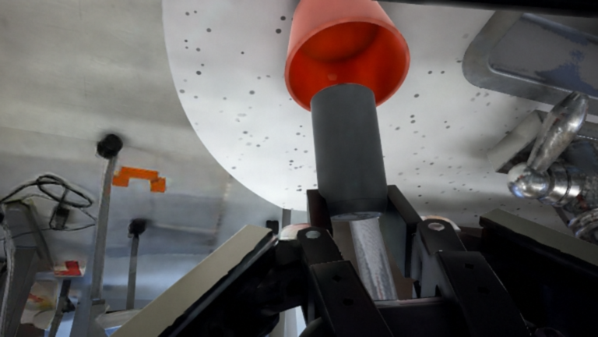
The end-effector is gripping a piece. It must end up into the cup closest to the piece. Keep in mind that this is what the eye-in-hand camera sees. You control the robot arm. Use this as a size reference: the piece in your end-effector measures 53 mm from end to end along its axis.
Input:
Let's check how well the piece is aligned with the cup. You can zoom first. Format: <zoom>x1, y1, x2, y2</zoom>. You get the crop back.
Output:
<zoom>240, 0, 560, 320</zoom>
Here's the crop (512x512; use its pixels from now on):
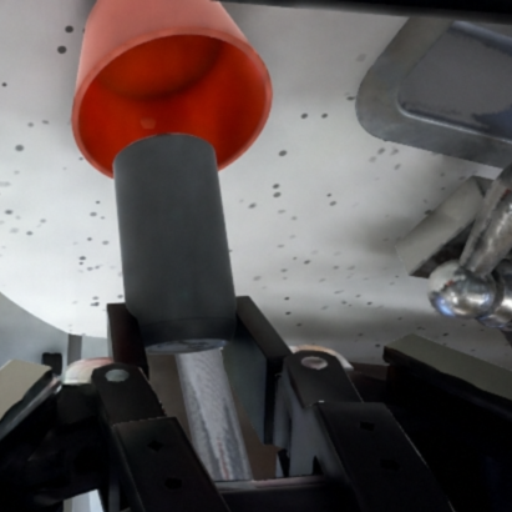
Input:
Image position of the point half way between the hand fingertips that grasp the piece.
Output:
(177, 326)
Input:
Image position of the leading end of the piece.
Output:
(162, 153)
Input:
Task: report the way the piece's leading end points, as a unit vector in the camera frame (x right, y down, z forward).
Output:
[-0.07, -0.96, 0.28]
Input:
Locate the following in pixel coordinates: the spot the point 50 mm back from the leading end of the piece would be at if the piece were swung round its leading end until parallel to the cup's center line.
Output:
(194, 307)
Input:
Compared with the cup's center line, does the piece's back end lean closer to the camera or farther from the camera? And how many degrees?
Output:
Farther, 19°
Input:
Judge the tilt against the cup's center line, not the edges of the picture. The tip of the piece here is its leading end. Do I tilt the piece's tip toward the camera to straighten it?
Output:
No.
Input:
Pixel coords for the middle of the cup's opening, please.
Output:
(171, 118)
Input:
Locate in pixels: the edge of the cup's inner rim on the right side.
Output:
(266, 94)
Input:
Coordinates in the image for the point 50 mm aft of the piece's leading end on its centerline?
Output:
(183, 334)
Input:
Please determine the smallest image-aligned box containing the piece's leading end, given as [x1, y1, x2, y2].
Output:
[113, 129, 212, 175]
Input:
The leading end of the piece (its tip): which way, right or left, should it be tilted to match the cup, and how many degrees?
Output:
Left, 5°
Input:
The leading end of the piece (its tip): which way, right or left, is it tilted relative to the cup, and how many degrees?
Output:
Right, 5°
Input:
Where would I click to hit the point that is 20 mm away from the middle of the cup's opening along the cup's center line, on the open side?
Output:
(183, 168)
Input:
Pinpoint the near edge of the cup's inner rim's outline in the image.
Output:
(155, 39)
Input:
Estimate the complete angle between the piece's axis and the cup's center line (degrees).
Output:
20°
